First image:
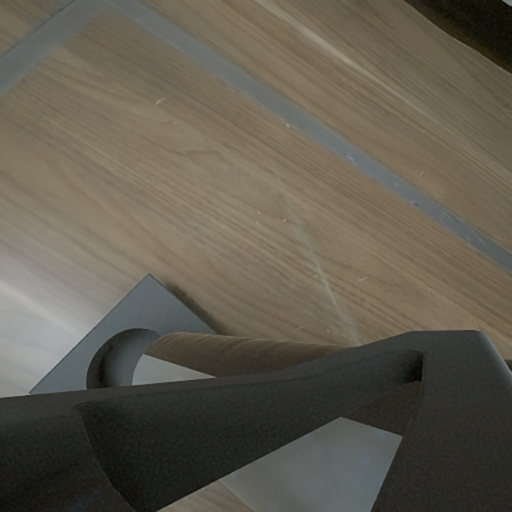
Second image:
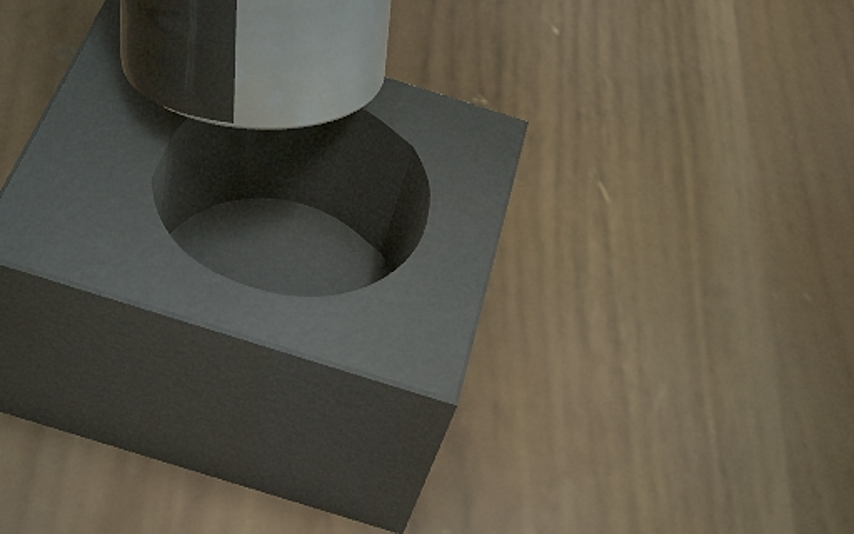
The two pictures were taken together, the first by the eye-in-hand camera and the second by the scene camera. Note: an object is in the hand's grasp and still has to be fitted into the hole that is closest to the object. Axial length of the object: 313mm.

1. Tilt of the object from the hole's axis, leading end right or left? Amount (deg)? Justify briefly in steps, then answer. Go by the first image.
Leading end at (175, 376)
50 mm back along its center line: (218, 393)
If it were straight, that would be at (178, 389)
The difference has a component of 40.9 px right
At about 2.52 px/mm, that's 40.9 / 2.52 = 16.2 mm
Its back end leans asin(16.2 / 50) = 19° that way, so its leading end points left
Answer: 19° left

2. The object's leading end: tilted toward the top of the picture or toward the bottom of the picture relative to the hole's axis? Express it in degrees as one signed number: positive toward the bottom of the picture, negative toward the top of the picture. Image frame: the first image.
-3

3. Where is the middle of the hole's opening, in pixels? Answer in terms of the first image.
(134, 375)

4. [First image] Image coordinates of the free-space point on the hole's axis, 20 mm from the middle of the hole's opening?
(130, 379)

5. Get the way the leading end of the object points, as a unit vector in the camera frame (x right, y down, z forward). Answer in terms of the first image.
[-0.55, 0.16, 0.82]

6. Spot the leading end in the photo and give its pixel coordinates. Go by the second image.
(254, 71)

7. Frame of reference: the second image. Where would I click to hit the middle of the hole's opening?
(295, 186)

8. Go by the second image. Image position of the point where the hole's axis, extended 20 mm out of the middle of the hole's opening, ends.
(312, 109)

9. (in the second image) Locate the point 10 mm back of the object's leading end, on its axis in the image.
(256, 19)

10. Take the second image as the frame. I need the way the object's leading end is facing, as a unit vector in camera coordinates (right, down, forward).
[-0.09, 0.82, 0.56]

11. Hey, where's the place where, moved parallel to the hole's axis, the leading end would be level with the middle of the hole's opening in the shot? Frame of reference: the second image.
(250, 98)

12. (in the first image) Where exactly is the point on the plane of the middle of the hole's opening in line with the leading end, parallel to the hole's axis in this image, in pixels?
(175, 375)
